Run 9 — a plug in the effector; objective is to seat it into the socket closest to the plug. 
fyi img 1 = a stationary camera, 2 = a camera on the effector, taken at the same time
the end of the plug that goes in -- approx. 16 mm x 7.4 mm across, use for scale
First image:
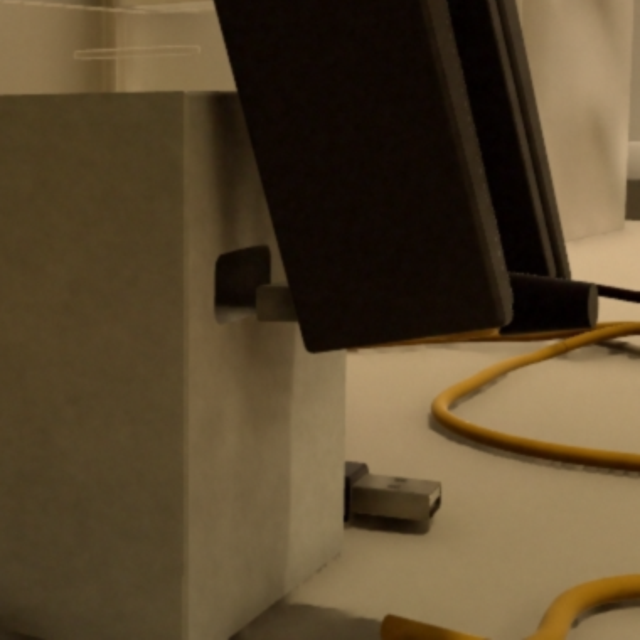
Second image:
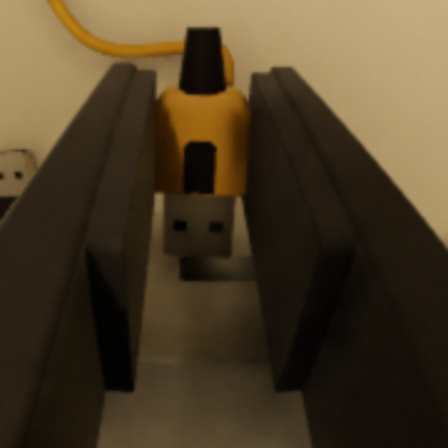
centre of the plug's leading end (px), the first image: (275, 299)
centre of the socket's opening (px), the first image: (243, 283)
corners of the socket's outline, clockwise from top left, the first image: (214, 254), (270, 242), (270, 309), (214, 327)
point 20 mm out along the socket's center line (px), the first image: (398, 292)
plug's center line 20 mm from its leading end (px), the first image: (427, 302)
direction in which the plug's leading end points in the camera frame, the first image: [-0.81, -0.01, 0.59]
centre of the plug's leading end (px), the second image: (197, 250)
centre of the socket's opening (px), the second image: (227, 268)
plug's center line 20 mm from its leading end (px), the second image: (201, 145)
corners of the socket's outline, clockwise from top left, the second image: (178, 255), (274, 255), (280, 280), (174, 281)
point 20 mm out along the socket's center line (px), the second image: (229, 160)
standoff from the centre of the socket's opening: 2.2 mm
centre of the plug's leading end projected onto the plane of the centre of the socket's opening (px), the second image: (197, 260)
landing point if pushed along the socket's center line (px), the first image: (259, 298)
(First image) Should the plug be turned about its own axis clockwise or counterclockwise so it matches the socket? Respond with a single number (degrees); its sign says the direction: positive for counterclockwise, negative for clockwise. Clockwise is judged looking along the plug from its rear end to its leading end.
+2
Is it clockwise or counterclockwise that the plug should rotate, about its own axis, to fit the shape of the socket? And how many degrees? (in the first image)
counterclockwise, 2°
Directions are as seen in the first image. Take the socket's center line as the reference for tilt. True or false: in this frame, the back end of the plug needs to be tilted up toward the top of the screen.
False
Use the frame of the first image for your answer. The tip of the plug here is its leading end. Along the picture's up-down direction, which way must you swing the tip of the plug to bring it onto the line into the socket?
Upward
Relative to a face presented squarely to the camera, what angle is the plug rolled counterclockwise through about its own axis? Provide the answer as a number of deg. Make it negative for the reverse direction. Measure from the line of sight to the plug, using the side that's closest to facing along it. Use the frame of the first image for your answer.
+6
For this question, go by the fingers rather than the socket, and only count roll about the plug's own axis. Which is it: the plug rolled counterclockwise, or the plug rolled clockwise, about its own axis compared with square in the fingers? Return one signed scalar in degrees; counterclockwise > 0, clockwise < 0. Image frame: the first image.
-6
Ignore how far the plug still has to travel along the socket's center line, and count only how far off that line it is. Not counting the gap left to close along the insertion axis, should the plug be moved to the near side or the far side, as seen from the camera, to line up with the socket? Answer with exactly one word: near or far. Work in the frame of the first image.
near
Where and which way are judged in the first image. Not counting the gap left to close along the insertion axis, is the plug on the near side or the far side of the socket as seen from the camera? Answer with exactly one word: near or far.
far
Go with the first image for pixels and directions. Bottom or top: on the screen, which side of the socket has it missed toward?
bottom
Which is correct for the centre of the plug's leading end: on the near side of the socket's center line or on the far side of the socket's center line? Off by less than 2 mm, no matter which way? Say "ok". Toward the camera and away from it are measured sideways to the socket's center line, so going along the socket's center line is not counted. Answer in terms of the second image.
far side
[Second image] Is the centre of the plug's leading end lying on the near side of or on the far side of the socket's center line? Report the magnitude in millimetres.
far side, 2.6 mm
